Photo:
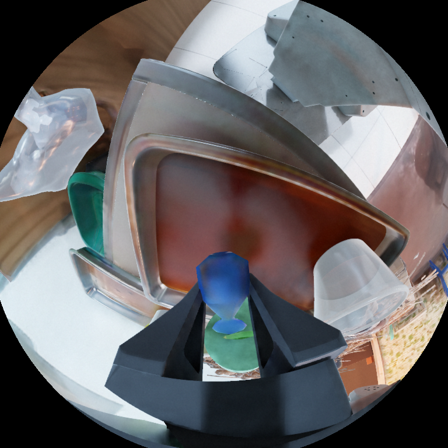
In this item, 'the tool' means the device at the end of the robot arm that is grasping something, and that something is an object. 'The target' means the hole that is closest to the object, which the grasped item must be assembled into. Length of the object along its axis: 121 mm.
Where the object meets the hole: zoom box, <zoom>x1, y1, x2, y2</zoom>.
<zoom>190, 260, 300, 370</zoom>
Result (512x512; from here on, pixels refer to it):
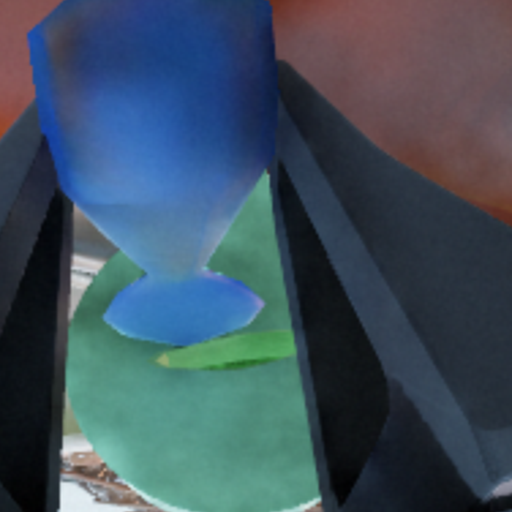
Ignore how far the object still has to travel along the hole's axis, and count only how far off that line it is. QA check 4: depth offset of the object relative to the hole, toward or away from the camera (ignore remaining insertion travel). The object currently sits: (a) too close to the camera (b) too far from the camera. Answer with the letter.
b
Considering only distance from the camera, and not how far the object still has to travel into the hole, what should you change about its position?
Move it closer to the camera
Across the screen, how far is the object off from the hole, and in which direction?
11.8 mm to the left
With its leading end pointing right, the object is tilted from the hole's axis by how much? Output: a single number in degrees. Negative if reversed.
0
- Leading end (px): [187, 339]
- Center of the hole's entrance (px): [240, 351]
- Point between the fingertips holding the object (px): [165, 105]
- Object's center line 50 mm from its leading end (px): [178, 259]
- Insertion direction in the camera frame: [0.07, 0.82, 0.57]
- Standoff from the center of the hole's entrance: 1.4 mm
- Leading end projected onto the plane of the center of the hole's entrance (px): [187, 341]
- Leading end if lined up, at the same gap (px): [240, 350]
